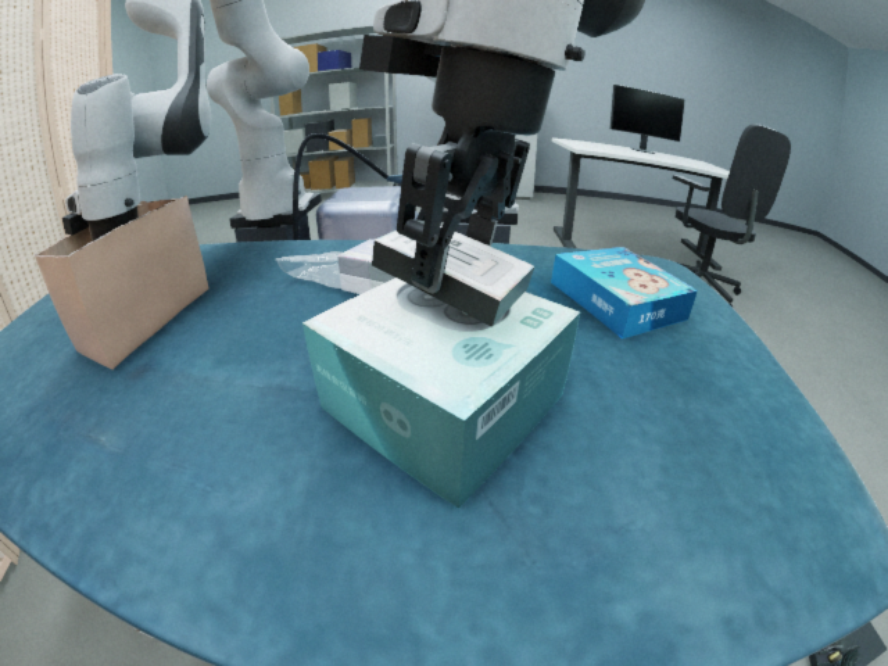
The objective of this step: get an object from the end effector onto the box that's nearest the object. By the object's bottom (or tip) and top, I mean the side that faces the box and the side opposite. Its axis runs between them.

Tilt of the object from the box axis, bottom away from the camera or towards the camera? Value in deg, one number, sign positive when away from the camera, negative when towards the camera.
5
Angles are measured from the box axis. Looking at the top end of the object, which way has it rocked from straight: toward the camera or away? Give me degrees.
Toward the camera, 5°
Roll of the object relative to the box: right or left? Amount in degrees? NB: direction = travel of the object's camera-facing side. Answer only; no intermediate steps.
right, 8 degrees
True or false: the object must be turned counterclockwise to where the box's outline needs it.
False
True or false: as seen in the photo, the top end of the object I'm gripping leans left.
False
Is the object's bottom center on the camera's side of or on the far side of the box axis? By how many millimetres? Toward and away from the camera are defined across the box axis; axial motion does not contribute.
far side, 20.7 mm
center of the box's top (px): (445,316)
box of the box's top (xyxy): [300, 260, 582, 422]
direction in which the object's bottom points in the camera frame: [-0.18, 0.78, 0.61]
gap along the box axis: 23.7 mm
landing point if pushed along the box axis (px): (450,303)
